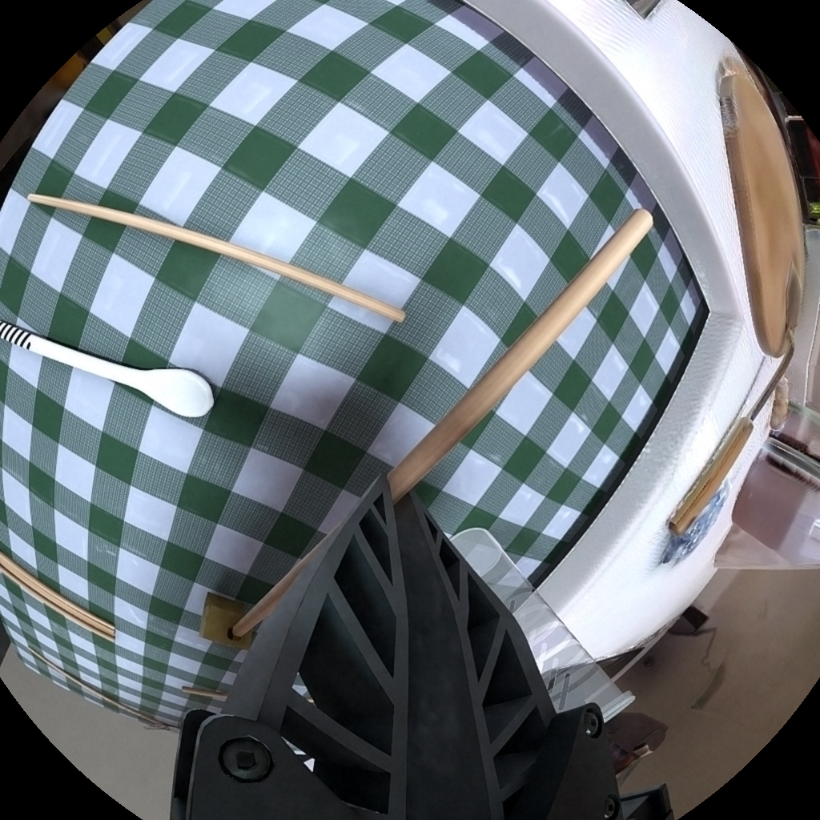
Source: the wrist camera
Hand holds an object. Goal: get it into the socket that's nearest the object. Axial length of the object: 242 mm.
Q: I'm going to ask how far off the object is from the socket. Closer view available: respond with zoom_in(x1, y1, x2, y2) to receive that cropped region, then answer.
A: zoom_in(200, 590, 300, 690)
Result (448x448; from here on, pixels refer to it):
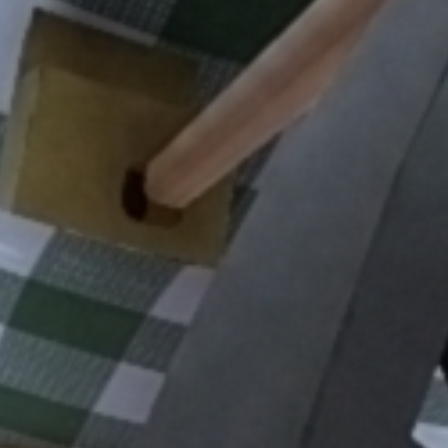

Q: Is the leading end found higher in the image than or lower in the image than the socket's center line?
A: Higher

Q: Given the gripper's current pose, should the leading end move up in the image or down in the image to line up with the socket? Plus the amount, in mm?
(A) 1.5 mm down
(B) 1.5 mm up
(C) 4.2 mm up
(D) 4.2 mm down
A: A

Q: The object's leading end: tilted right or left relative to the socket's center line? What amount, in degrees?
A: Left, 1 deg

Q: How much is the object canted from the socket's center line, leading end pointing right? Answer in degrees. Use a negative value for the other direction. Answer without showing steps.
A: -1

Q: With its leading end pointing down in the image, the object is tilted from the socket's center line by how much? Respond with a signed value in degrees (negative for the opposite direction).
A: 11

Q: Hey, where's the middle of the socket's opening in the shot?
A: (154, 194)

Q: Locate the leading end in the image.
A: (165, 185)

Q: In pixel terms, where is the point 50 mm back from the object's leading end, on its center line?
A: (261, 102)

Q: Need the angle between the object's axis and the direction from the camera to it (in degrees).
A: 17 deg

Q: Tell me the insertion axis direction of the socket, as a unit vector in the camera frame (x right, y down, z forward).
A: [-0.59, 0.56, 0.58]

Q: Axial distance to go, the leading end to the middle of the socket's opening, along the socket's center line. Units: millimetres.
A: Unclear when looking along the axis: roughly 0 to 23 mm. A look from the side would settle it.

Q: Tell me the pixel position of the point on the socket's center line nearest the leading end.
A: (158, 194)

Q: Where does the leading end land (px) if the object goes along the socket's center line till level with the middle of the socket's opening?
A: (161, 185)

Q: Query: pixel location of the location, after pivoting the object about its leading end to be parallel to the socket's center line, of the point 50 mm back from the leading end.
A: (245, 184)
